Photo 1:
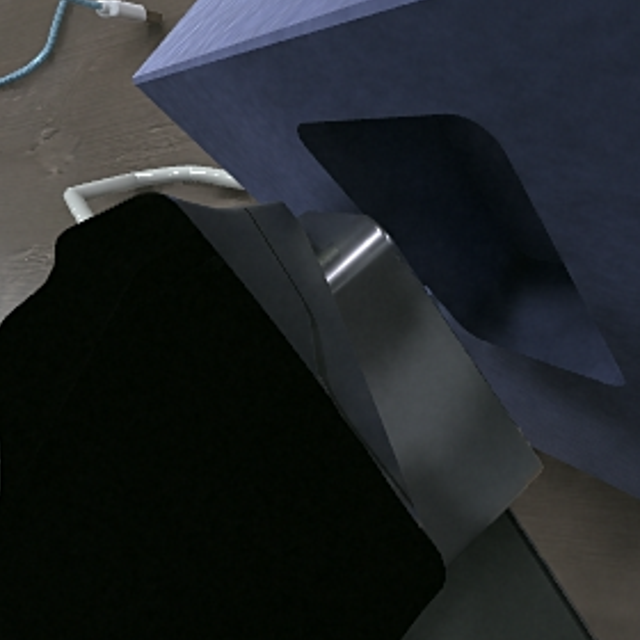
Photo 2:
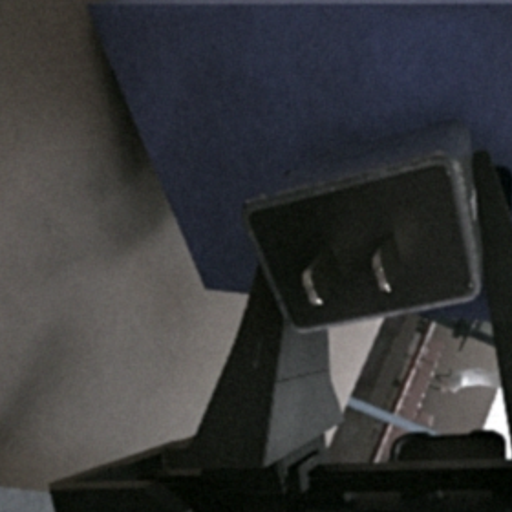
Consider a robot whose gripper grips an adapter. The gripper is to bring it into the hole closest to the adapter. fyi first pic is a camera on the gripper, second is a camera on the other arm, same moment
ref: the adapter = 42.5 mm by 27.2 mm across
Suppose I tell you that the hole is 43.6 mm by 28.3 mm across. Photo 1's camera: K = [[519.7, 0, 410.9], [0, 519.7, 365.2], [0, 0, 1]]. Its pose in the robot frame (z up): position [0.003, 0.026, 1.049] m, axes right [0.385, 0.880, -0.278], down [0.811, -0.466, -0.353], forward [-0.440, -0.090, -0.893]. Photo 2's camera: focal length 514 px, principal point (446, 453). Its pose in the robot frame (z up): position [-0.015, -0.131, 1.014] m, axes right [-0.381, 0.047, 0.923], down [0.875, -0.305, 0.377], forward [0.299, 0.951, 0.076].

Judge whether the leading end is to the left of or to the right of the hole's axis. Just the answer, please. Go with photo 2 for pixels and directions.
Left
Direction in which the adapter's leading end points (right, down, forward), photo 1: [0.72, -0.67, 0.17]
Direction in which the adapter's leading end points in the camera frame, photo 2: [0.07, -0.62, 0.78]
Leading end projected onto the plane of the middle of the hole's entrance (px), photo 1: (455, 295)
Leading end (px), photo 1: (426, 339)
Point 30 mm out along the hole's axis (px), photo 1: (329, 491)
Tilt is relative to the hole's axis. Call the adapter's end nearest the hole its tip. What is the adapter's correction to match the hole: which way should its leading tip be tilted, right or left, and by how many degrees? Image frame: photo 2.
Right, 10 degrees
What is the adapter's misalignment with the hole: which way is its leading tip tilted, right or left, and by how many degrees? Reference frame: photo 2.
Left, 10 degrees
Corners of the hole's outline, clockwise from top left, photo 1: (285, 124), (483, 111), (631, 392), (469, 336)
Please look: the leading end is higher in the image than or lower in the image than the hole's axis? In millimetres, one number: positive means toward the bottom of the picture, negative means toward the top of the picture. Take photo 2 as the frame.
-8.1
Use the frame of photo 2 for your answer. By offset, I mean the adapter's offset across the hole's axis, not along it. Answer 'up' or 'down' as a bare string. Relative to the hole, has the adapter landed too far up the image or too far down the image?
up
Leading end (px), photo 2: (399, 193)
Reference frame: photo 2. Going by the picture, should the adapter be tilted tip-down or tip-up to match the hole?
tip-up
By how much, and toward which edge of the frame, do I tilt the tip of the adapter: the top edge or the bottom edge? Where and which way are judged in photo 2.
10° toward the top edge
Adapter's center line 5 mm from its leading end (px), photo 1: (400, 363)
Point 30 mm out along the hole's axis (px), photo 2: (406, 265)
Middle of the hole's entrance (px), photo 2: (436, 214)
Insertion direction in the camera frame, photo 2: [0.24, -0.72, 0.65]
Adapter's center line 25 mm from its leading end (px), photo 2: (385, 217)
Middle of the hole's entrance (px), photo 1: (473, 269)
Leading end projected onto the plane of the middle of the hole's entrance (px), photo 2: (407, 182)
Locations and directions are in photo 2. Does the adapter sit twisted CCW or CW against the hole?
It sits twisted 13° CCW.
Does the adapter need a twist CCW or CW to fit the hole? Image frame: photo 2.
It needs a 13° twist CW.
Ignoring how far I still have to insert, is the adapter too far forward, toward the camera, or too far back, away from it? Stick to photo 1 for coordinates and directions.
It's too far back.
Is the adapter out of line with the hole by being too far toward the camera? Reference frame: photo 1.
No
